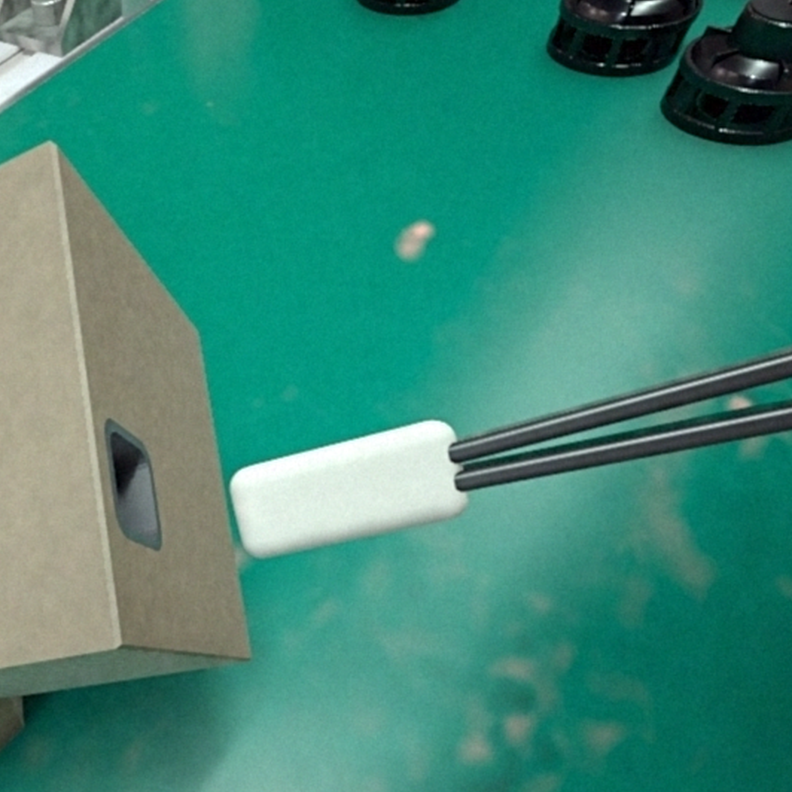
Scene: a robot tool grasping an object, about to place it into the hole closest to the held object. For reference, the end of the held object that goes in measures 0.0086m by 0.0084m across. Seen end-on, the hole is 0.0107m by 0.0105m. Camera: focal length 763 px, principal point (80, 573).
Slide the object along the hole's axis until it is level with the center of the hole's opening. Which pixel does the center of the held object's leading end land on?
(134, 539)
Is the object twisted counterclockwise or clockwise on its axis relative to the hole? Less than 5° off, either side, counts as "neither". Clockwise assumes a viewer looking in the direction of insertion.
Counterclockwise
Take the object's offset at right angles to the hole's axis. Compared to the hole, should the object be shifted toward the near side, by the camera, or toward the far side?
Toward the far side, 4 mm.
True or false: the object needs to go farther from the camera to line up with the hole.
True
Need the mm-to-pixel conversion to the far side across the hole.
3.1
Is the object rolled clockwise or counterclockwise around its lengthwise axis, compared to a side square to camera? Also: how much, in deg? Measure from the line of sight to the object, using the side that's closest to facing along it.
4° counterclockwise
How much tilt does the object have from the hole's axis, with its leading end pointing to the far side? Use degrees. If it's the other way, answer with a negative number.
-1
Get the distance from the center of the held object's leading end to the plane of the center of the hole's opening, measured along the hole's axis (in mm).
11
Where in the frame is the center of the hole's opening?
(134, 487)
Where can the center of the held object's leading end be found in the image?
(241, 514)
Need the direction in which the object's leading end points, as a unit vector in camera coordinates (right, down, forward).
[-0.89, 0.19, 0.41]
